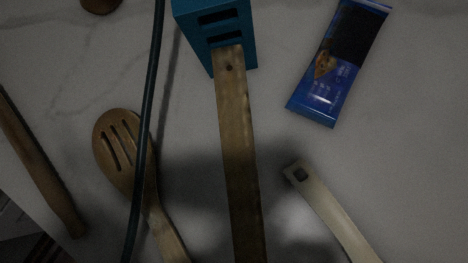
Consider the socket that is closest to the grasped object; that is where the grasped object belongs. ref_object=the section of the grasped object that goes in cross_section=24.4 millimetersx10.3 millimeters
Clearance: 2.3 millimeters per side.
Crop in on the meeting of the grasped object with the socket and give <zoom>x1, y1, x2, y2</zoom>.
<zoom>150, 0, 320, 170</zoom>
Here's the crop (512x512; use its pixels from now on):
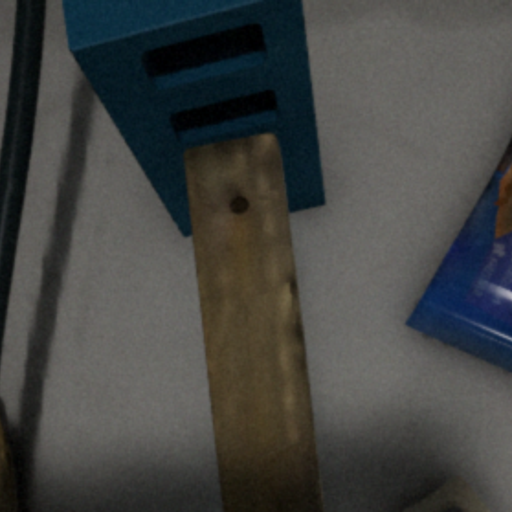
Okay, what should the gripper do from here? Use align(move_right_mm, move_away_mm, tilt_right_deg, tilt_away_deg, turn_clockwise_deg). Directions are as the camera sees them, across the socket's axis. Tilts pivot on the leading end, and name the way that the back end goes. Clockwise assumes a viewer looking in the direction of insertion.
align(-0.2, 6.2, 4, 1, 1)
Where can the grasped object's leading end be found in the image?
[231, 147]
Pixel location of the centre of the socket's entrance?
[225, 117]
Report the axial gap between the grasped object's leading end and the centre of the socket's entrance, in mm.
12.8
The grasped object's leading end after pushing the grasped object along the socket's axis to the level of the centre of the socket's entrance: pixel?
[223, 103]
